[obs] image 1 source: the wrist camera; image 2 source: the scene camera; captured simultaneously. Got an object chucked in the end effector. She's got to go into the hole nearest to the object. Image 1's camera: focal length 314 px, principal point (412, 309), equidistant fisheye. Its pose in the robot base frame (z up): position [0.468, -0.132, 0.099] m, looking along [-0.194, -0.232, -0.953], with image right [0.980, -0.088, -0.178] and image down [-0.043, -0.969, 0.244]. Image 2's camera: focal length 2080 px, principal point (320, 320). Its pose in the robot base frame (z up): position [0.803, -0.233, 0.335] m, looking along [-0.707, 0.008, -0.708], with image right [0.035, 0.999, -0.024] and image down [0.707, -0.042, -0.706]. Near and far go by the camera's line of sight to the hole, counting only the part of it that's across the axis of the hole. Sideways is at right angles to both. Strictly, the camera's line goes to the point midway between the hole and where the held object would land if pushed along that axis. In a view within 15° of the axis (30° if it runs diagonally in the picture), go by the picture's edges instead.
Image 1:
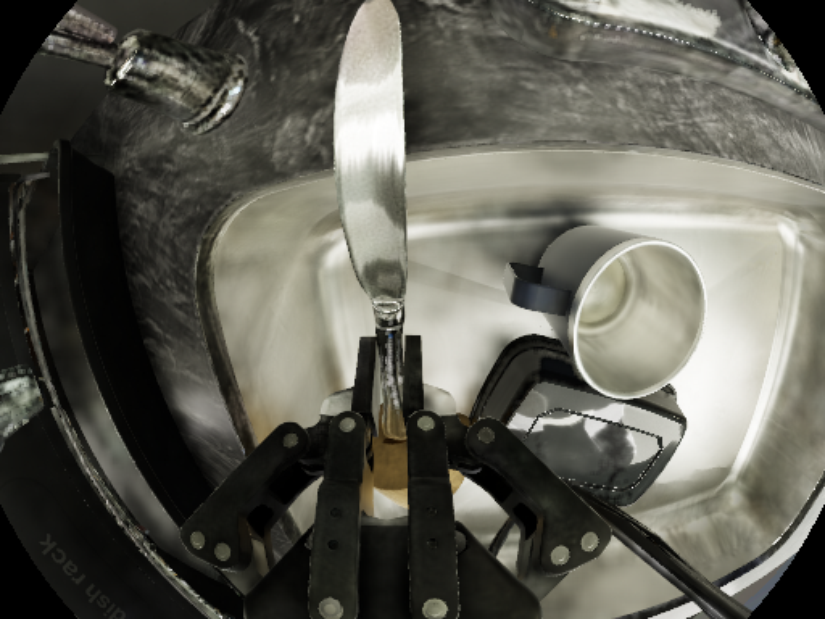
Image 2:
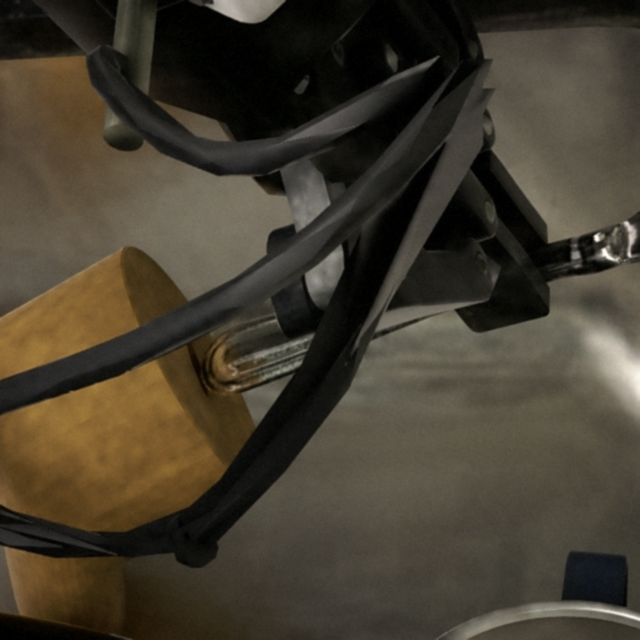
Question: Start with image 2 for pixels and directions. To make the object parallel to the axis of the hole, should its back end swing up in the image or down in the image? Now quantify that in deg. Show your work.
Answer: Leading end at (202, 368)
50 mm back along its center line: (366, 318)
If it were straight, that would be at (364, 277)
The difference has a component of 36.0 px down in the image
At about 3.84 px/mm, that's 36.0 / 3.84 = 9.4 mm
Its back end leans asin(9.4 / 50) = 11° that way, so its leading end points up in the image
Final answer: 11° up
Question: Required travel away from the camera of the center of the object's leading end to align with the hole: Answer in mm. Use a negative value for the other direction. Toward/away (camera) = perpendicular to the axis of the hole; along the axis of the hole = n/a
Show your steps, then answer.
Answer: Image 2: leading end at (202, 368), hole at (196, 365)
Image 1: leading end at (401, 439), hole at (398, 439)
Let g be the gap along the axis, d the offset away from image 2's camera, and s the offset downward in image 2
s ≈ 1.4 mm
In image 2 it looks 1.1 mm out along the axis: 0.98 g + 0.21 d = 1.1
In image 1 it looks -1.3 mm out along the axis: 0.59 g + 0.8 d + 0.09 s = -1.3
Solving: g = 1.8 mm, d = -3.1 mm
Final answer: 3.1
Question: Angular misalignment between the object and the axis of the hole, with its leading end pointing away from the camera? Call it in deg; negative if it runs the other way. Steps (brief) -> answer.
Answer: If it were straight, the object would be seen about 78° from end-on
It's seen about 61° from end-on
Its back end leans 78 - 61 = 17° closer to the camera, so its leading end points farther from the camera
Final answer: 17
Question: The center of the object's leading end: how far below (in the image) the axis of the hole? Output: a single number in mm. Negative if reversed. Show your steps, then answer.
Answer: Leading end at (202, 368), hole at (196, 365)
Gap along the axis ≈ 1.7 mm
Pushed straight in, it lands at (197, 371)
Its miss has a component of 5.3 px down in the image
Scale that way ≈ 3.73 px/mm
Offset = 5.3 / 3.73 = 1.4 mm
Final answer: 1.4
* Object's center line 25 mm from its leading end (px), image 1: (399, 422)
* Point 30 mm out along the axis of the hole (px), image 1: (379, 417)
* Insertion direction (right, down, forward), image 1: [0.35, 0.74, 0.57]
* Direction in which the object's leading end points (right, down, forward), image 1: [0.02, 0.74, 0.67]
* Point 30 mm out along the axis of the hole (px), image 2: (292, 311)
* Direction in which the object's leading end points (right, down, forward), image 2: [-0.87, 0.27, 0.42]
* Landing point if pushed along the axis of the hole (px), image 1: (402, 440)
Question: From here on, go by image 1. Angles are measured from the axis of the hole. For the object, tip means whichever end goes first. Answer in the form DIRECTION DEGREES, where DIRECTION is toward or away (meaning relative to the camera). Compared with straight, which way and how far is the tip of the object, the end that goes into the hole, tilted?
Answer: away 16
